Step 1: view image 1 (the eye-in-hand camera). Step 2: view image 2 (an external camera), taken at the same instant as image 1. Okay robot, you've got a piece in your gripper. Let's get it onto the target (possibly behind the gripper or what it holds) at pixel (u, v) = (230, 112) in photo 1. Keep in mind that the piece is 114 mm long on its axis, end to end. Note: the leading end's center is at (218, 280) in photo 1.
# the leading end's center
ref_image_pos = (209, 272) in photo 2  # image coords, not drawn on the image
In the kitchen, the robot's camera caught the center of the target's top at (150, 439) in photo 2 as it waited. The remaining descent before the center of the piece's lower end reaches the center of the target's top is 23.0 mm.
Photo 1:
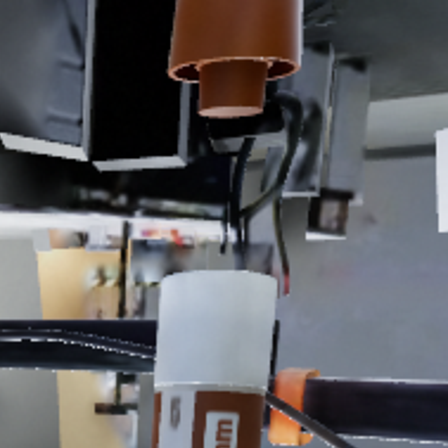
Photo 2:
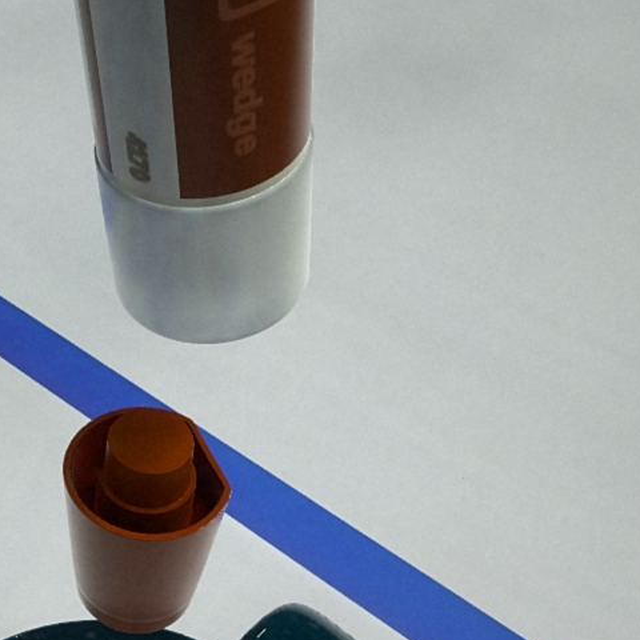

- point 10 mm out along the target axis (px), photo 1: (225, 187)
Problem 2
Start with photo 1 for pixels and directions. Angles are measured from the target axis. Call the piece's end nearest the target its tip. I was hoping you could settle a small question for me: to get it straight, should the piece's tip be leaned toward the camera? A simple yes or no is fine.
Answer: Yes
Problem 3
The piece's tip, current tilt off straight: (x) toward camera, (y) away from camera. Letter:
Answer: y
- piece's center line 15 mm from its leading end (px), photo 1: (210, 379)
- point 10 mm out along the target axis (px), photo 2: (158, 376)
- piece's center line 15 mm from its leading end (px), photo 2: (202, 148)
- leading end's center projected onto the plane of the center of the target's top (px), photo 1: (230, 116)
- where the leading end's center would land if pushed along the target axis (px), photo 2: (185, 431)
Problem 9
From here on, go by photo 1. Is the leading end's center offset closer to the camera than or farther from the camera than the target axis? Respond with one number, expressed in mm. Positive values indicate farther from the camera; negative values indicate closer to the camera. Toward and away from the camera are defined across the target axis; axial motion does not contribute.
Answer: 4.0
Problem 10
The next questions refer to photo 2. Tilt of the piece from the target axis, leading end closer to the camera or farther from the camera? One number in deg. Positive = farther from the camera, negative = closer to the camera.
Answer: 5
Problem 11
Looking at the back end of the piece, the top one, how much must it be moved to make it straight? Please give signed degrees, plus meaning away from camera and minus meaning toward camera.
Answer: +5°
